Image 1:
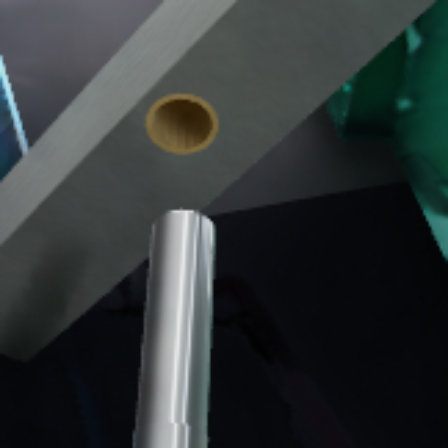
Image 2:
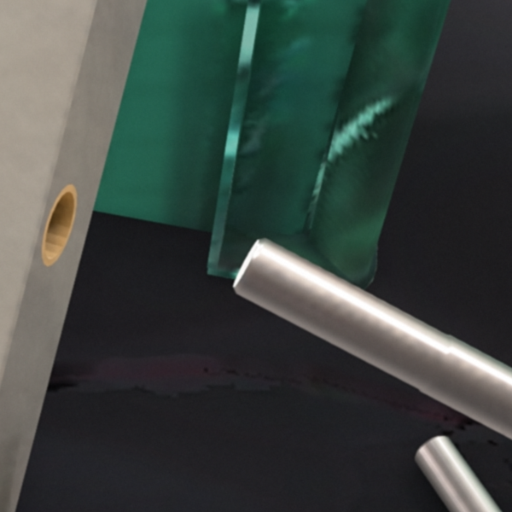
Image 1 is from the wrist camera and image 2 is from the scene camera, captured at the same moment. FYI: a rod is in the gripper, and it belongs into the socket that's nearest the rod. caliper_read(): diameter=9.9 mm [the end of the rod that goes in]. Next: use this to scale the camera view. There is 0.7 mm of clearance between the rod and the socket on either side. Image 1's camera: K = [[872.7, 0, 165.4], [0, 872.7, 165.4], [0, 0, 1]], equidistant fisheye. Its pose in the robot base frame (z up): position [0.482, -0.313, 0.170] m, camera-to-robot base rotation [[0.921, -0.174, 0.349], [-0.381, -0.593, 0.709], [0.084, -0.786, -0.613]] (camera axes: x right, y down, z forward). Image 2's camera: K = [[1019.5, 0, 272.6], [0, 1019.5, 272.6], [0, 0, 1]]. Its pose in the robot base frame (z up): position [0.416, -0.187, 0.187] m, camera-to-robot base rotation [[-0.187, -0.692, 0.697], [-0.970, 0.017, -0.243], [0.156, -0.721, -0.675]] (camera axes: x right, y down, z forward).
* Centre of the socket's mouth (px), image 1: (182, 124)
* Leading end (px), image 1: (184, 224)
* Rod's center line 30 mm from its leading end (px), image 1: (172, 401)
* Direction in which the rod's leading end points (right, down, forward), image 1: [0.06, -0.81, 0.59]
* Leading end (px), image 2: (245, 263)
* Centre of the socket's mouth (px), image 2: (59, 225)
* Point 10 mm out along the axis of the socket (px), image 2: (117, 243)
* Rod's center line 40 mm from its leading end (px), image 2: (460, 376)
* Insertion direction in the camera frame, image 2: [-0.95, -0.29, 0.09]
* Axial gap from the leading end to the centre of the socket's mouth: 3.09 cm
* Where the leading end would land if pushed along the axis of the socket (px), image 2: (64, 208)
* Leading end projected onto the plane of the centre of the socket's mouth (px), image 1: (191, 114)

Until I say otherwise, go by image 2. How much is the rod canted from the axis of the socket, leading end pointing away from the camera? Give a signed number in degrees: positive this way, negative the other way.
-12

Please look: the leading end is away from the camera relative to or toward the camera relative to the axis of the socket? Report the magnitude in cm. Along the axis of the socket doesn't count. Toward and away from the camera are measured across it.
Toward, 0.05 cm

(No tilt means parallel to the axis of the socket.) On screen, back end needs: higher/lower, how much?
Higher, 11°

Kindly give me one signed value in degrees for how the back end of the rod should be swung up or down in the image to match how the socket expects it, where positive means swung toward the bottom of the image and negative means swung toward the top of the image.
-11°
